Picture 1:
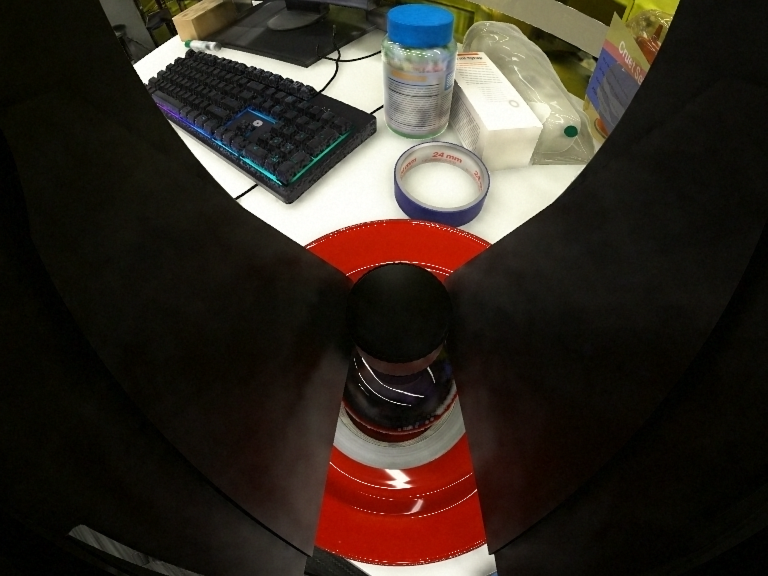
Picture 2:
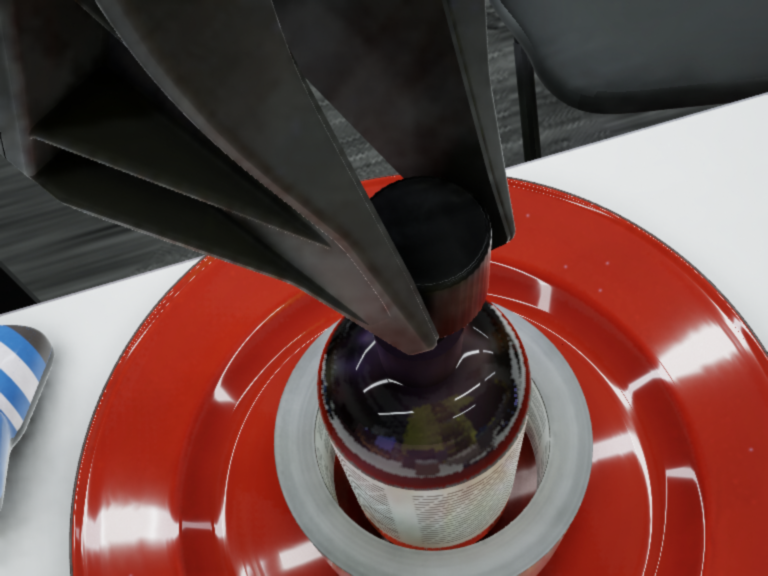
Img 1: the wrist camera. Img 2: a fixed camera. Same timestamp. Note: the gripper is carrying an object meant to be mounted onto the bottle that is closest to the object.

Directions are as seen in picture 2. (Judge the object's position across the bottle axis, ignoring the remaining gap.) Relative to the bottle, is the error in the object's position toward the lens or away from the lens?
Toward the lens
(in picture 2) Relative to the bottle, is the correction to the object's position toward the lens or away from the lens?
Away from the lens
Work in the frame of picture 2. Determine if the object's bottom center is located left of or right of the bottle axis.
Right
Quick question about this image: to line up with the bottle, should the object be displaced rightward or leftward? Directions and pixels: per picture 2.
It should be displaced leftward.
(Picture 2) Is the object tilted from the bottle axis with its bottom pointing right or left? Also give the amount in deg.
1° left
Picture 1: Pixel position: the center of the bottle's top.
(398, 353)
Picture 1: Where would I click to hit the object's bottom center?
(399, 331)
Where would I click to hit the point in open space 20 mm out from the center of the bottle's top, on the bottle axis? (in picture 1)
(399, 339)
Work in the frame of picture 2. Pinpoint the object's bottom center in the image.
(424, 282)
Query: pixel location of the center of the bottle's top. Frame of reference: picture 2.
(417, 317)
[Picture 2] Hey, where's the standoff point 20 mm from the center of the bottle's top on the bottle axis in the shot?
(413, 275)
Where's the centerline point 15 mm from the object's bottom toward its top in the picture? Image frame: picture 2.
(423, 245)
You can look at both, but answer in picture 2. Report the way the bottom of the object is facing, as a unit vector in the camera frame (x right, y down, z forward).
[0.06, 0.48, 0.87]
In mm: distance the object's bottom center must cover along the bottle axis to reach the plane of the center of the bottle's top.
19 mm
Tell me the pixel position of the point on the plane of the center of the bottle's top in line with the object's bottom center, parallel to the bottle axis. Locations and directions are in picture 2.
(427, 322)
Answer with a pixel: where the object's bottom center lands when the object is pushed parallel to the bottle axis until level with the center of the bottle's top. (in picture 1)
(398, 346)
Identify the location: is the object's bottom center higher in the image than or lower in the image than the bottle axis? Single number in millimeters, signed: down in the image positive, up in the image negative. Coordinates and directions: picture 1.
-3
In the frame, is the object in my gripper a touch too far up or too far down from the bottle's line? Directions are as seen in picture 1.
up
